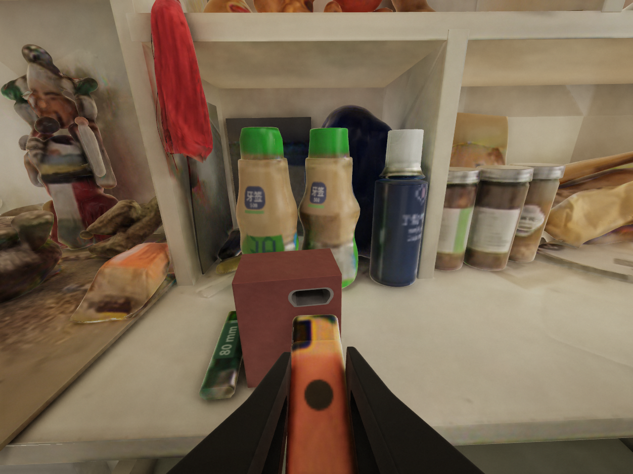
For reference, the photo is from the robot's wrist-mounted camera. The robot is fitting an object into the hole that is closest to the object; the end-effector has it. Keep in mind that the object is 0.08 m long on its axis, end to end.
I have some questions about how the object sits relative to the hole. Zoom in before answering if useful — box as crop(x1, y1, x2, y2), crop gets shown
crop(160, 214, 420, 474)
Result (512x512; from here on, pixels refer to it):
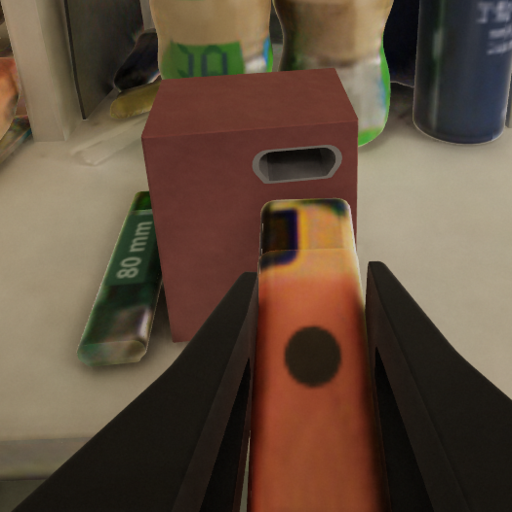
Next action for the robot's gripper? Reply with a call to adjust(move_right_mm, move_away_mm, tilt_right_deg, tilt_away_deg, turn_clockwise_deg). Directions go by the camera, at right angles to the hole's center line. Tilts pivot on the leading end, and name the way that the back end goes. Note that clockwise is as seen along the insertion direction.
adjust(0.1, 3.6, 7, -14, 0)
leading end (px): (305, 209)
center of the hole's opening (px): (297, 164)
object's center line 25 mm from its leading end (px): (310, 307)
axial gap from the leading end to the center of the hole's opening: 25.7 mm
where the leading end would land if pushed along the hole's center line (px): (295, 154)
